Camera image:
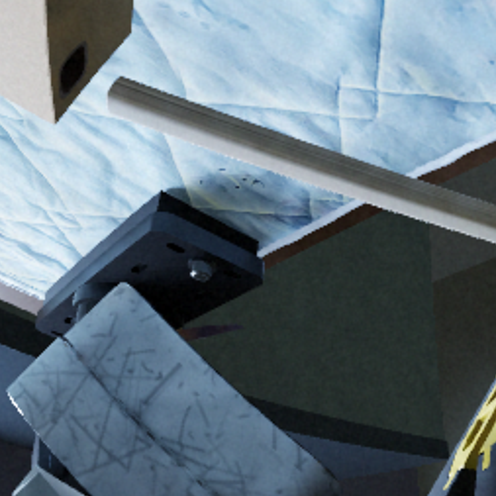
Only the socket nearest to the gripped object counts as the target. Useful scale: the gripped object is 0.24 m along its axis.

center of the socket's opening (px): [73, 69]
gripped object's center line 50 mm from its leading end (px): [314, 165]
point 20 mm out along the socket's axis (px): [140, 104]
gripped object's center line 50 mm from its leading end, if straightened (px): [307, 187]
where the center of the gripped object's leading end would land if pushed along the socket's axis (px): [64, 68]

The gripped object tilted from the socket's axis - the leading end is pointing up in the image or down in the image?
down

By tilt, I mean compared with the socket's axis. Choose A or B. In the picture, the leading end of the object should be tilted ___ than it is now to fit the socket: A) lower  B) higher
B

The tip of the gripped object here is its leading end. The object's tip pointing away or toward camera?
away

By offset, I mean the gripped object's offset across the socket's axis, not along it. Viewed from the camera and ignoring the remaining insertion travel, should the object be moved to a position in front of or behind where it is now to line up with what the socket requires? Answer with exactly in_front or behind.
behind
